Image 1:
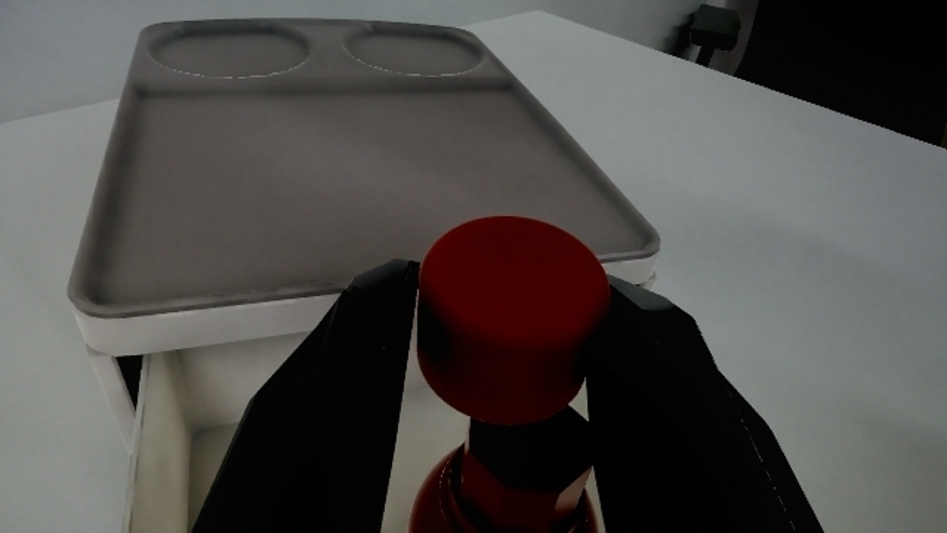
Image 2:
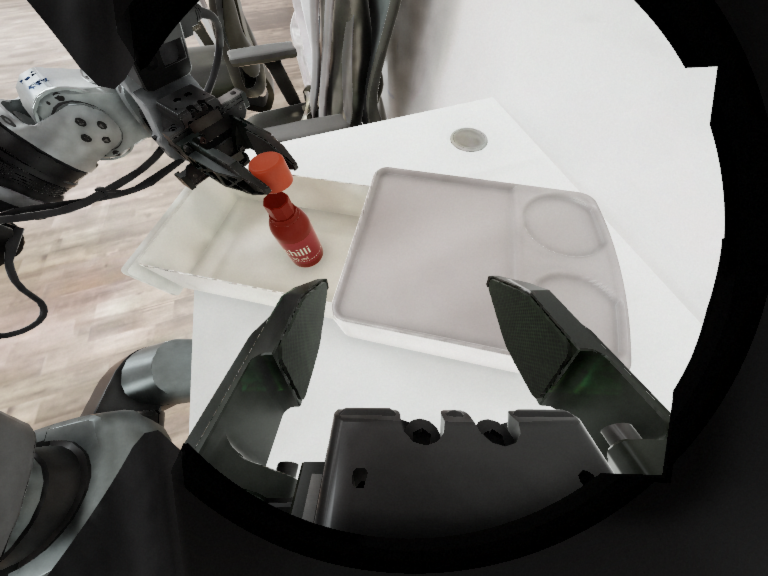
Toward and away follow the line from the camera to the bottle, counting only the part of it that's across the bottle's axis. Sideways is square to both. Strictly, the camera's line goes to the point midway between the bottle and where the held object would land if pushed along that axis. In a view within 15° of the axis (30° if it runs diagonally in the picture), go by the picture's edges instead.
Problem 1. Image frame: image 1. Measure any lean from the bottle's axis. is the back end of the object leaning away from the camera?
no

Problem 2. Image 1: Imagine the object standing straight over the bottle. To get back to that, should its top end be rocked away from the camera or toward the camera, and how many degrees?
Away from the camera, 6 degrees.

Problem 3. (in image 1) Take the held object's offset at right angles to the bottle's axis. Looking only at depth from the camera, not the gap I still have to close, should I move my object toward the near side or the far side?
Toward the near side.

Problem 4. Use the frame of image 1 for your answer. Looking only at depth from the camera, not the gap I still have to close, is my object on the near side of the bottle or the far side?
It's on the far side.

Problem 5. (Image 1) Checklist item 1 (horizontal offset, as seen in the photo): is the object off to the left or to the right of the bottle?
Left

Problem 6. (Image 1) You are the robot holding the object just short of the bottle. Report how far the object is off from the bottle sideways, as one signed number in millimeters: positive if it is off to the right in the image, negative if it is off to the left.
-8.8 mm
